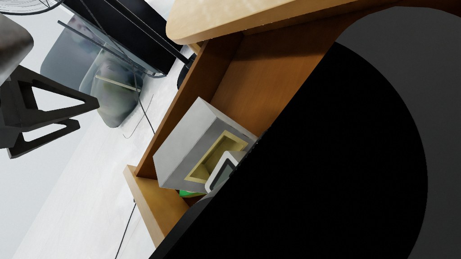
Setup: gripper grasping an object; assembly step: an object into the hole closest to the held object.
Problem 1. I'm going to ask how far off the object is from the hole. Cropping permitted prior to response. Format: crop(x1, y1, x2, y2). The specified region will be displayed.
crop(180, 110, 290, 220)
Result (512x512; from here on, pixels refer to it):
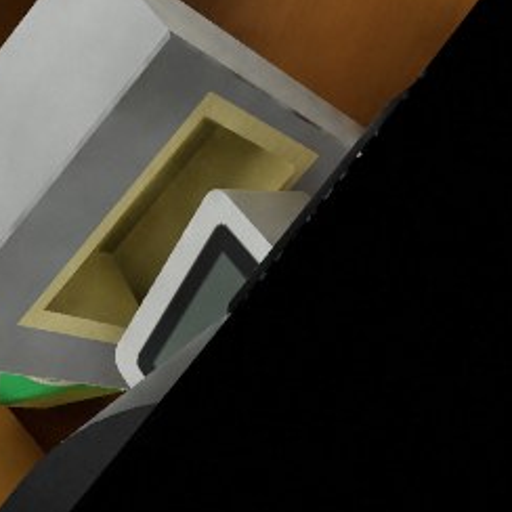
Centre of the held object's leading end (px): x=206, y=269
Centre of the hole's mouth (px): x=176, y=235
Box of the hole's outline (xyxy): [43, 115, 298, 333]
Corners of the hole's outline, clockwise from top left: x=204, y=115, x=298, y=167, x=153, y=333, x=43, y=310
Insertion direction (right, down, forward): [-0.48, -0.53, 0.70]
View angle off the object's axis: 61.2°
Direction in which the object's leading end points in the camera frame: [-0.58, -0.55, 0.60]
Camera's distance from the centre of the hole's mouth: 13.9 cm
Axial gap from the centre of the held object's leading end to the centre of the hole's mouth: 4.1 mm
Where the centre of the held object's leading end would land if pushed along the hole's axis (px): x=196, y=253

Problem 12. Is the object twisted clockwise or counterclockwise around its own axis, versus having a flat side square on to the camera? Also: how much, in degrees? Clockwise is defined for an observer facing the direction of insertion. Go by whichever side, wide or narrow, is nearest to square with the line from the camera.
34.4° counterclockwise

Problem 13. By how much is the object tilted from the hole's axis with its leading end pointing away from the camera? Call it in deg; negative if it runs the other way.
-6.2

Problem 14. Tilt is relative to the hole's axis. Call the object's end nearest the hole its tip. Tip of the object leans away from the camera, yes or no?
No

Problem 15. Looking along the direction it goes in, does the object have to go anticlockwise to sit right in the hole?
No

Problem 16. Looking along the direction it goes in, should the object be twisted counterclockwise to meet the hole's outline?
No.

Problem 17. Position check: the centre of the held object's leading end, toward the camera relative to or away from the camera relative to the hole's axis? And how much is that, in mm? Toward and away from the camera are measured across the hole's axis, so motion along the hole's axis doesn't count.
8.1 mm away

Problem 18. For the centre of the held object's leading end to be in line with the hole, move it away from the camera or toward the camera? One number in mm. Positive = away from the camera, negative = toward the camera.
-8.1

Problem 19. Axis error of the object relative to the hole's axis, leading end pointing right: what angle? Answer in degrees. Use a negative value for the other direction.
-5.2

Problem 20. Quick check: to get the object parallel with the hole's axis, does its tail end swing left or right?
Left
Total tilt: 8.0°
